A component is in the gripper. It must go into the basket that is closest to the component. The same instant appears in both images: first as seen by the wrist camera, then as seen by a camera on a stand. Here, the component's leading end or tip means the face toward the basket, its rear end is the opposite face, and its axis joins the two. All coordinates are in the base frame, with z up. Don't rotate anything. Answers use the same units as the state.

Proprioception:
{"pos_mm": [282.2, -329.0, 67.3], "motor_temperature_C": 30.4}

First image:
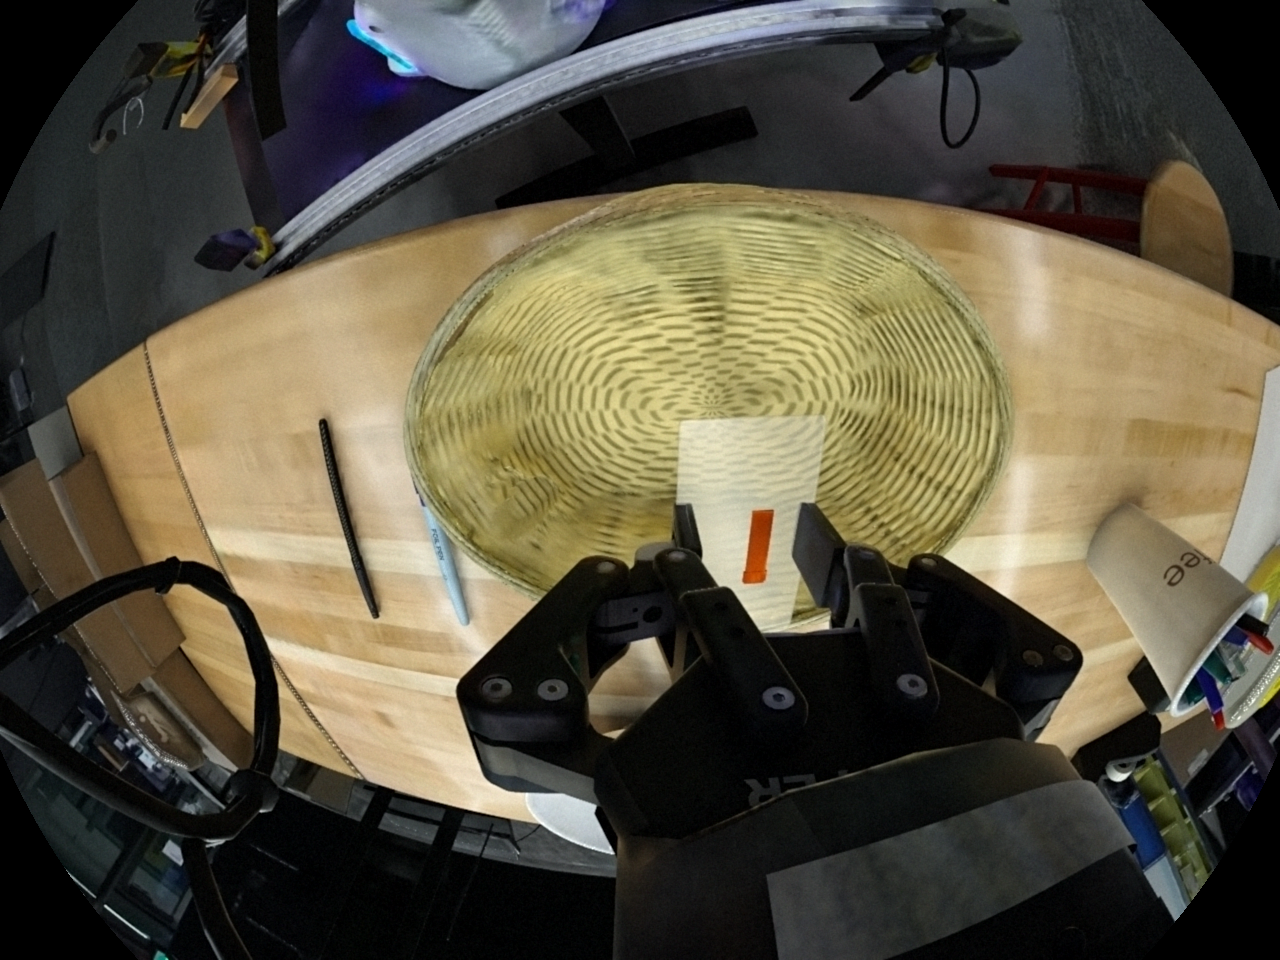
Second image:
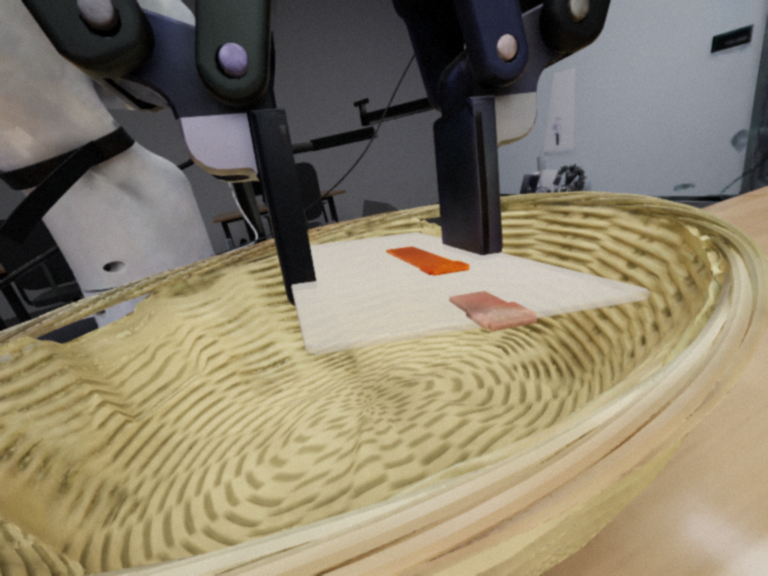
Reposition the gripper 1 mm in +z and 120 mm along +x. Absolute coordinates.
[402.2, -329.0, 68.3]
